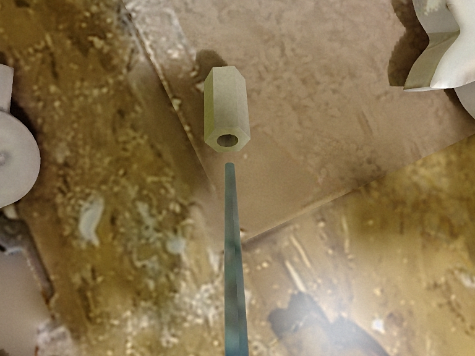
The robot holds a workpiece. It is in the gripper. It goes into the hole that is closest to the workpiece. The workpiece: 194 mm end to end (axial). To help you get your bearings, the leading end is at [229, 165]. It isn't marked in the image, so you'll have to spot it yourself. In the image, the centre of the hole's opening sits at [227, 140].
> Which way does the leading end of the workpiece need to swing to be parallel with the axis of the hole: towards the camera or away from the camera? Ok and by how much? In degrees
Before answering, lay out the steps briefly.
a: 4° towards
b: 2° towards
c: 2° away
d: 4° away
If it were straight, the workpiece would be seen about 58° from end-on
It's seen about 56° from end-on
Its back end leans 58 - 56 = 2° towards the camera, so its leading end points away from the camera
Answer: b
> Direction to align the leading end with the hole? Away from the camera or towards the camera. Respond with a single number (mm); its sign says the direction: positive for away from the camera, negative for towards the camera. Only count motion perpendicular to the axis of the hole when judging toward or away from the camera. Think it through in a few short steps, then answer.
Leading end at [229, 165], hole at [227, 140]
Gap along the axis ≈ 11.9 mm
Pushed straight in, it lands at [228, 137]
Its miss has a component of 3.1 px towards the camera
Scale that way ≈ 1.61 px/mm
Offset = 3.1 / 1.61 = 1.9 mm
Answer: 1.9
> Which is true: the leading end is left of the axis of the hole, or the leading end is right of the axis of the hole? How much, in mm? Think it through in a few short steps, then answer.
Leading end at [229, 165], hole at [227, 140]
Gap along the axis ≈ 11.9 mm
Pushed straight in, it lands at [228, 137]
Its miss has a component of 0.8 px right
Scale that way ≈ 2.71 px/mm
Offset = 0.8 / 2.71 = 0.3 mm
Answer: 0.3 mm right
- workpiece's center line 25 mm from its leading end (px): [232, 232]
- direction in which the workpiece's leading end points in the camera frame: [-0.05, -0.85, 0.52]
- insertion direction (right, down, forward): [-0.05, -0.87, 0.49]
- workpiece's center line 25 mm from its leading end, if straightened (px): [232, 233]
